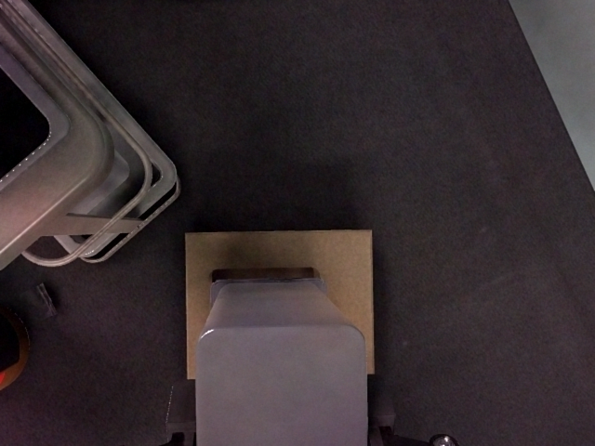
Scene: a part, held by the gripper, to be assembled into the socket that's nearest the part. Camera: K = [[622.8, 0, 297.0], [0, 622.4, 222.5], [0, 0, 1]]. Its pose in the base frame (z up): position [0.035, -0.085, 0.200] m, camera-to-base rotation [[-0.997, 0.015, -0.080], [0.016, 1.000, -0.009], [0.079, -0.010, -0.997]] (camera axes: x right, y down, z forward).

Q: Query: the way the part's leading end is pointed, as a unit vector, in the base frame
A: [-0.01, 0.00, -1.00]
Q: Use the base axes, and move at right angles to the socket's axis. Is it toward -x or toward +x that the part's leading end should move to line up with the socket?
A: +x
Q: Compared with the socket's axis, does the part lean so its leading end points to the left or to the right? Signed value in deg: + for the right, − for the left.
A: 0
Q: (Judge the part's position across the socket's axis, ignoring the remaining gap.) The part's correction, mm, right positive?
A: -1 mm
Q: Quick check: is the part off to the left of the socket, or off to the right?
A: It's off to the right.
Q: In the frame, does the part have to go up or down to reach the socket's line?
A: It has to go up in the frame.
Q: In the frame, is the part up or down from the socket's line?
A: It's down from the line in the frame.
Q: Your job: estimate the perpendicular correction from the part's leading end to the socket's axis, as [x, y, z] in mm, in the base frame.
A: [1.2, -2.3, 0.0]
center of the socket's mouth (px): [265, 336]
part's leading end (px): [269, 350]
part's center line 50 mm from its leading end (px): [273, 377]
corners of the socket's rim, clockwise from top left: [208, 269], [320, 266], [322, 403], [210, 407]
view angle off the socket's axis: 10°
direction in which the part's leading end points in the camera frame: [-0.07, 0.01, 1.00]
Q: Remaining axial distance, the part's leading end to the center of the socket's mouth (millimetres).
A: Hard to tell when looking along the axis: about 12 to 43 mm. A side view would help.
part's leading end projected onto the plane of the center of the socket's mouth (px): [268, 341]
